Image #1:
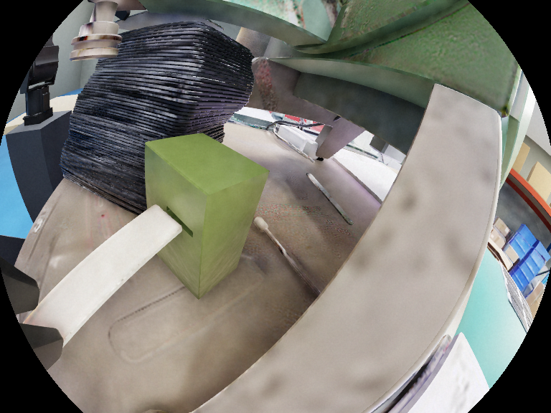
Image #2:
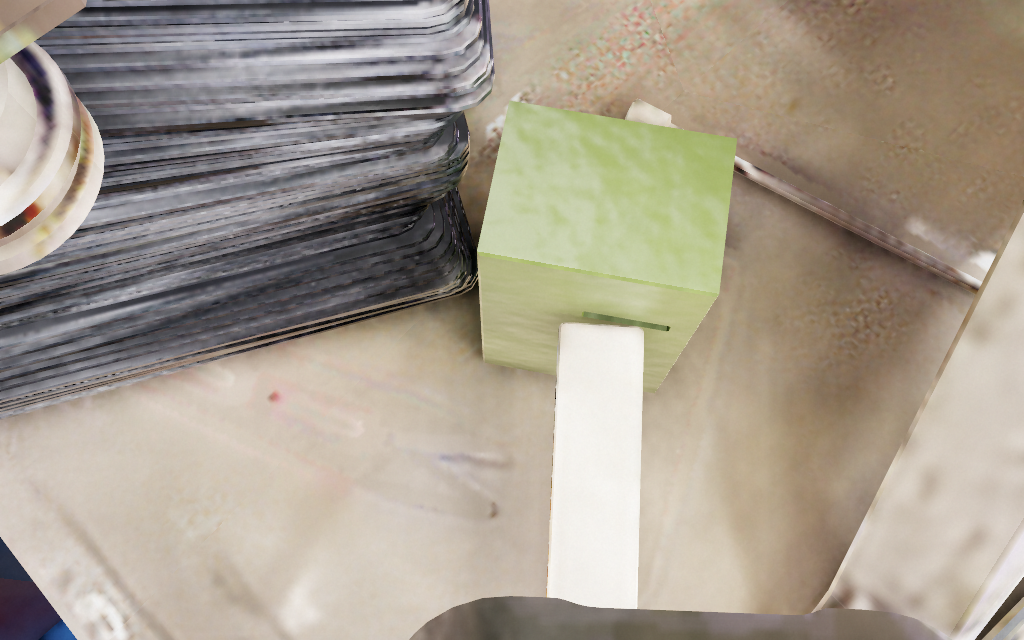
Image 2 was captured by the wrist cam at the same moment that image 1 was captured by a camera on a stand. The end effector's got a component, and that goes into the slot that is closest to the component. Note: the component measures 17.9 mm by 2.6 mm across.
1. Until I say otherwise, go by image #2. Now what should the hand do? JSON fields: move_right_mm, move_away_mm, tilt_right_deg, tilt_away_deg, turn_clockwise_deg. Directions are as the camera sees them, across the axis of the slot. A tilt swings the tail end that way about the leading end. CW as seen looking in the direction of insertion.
{"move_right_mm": 4.9, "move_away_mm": 0.1, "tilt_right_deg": -7, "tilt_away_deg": -8, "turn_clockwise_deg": -3}
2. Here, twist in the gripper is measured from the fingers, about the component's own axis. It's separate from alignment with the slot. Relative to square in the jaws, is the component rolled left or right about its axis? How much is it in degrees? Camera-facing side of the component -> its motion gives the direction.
Right, 4°
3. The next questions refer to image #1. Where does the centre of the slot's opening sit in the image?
(178, 221)
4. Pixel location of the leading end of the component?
(168, 216)
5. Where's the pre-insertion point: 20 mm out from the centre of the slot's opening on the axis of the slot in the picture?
(136, 243)
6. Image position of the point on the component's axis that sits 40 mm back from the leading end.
(93, 279)
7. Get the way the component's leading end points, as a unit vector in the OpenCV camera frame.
[0.44, -0.51, 0.74]
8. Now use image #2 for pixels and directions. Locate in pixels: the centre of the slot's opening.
(625, 321)
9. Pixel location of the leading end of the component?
(601, 325)
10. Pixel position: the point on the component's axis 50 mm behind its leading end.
(592, 570)
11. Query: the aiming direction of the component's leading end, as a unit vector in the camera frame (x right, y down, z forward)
[0.05, -0.98, 0.20]
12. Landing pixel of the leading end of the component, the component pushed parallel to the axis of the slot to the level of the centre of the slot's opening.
(602, 317)
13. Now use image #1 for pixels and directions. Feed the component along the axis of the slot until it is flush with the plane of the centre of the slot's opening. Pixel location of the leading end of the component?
(172, 214)
